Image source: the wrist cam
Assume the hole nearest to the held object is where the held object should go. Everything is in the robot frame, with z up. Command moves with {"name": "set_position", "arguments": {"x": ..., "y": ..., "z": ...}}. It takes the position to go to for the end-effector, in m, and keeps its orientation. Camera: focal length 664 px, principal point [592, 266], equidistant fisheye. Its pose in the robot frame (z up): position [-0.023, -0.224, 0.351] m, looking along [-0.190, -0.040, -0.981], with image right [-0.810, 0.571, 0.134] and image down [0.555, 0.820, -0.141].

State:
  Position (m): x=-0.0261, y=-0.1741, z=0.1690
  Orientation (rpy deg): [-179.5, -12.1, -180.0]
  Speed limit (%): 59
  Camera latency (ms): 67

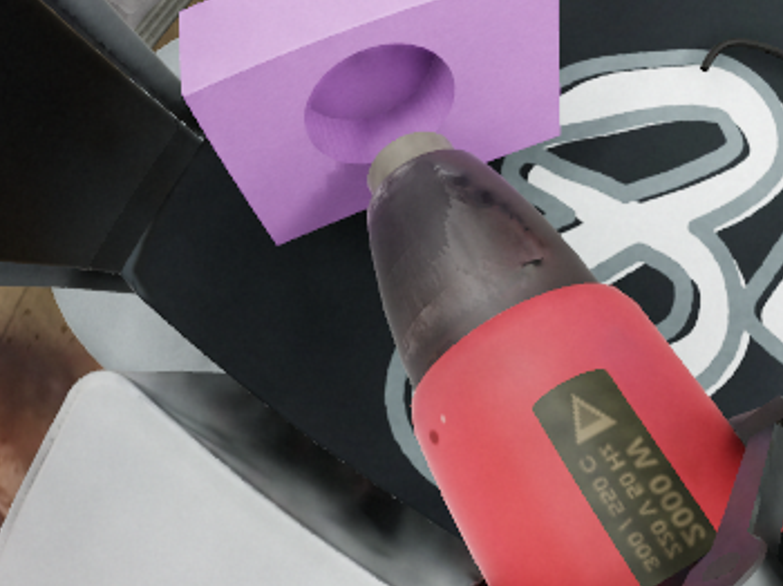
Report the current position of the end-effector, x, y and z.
x=-0.0261, y=-0.1741, z=0.1690
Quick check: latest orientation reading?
[-179.5, -12.1, -180.0]
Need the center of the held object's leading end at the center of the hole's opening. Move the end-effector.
{"name": "set_position", "arguments": {"x": -0.0280, "y": -0.1939, "z": 0.1797}}
